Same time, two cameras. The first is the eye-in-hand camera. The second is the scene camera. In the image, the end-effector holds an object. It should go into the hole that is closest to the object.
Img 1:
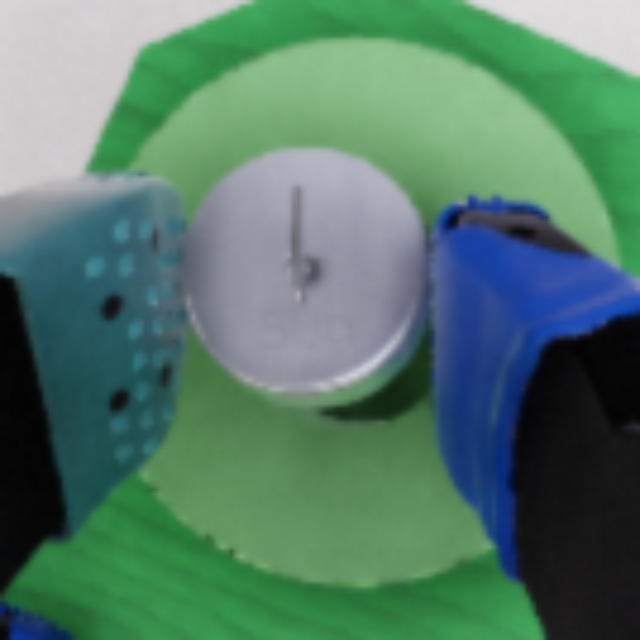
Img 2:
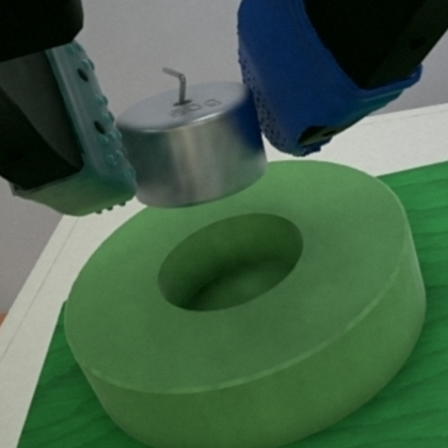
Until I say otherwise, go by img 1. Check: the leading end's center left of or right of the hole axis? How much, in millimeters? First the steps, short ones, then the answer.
Leading end at (316, 295), hole at (342, 310)
Gap along the axis ≈ 16.9 mm
Pushed straight in, it lands at (349, 299)
Its miss has a component of 6.7 px right
Scale that way ≈ 8.05 px/mm
Offset = 6.7 / 8.05 = 0.8 mm
=> right, 0.8 mm

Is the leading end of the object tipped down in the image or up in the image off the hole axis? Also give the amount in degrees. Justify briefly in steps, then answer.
Leading end at (316, 295)
20 mm back along its center line: (297, 256)
If it were straight, that would be at (265, 288)
The difference has a component of 32.1 px up in the image
At about 10.89 px/mm, that's 32.1 / 10.89 = 2.9 mm
Its tail end leans asin(2.9 / 20) = 8° that way, so its leading end points down in the image
=> down, 8°

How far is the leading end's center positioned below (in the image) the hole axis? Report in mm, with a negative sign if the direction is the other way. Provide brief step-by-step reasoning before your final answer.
Leading end at (316, 295), hole at (342, 310)
Gap along the axis ≈ 16.9 mm
Pushed straight in, it lands at (349, 299)
Its miss has a component of 11.2 px up in the image
Scale that way ≈ 8.24 px/mm
Offset = 11.2 / 8.24 = 1.4 mm
=> -1.4

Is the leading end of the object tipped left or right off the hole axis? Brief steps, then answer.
Leading end at (316, 295)
20 mm back along its center line: (297, 256)
If it were straight, that would be at (265, 288)
The difference has a component of 31.3 px right
At about 10.49 px/mm, that's 31.3 / 10.49 = 3.0 mm
Its tail end leans asin(3.0 / 20) = 9° that way, so its leading end points left
=> left

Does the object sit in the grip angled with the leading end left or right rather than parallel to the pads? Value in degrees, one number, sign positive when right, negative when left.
1
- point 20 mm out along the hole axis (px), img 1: (301, 307)
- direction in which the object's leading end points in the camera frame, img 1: [-0.01, 0.22, 0.98]
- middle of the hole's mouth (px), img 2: (229, 259)
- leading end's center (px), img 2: (202, 181)
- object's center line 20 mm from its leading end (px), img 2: (175, 73)
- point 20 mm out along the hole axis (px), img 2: (194, 172)
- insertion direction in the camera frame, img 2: [0.31, 0.75, 0.58]
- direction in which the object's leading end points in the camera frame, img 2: [0.22, 0.87, 0.43]
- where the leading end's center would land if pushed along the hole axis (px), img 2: (230, 254)

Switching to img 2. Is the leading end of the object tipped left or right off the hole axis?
left
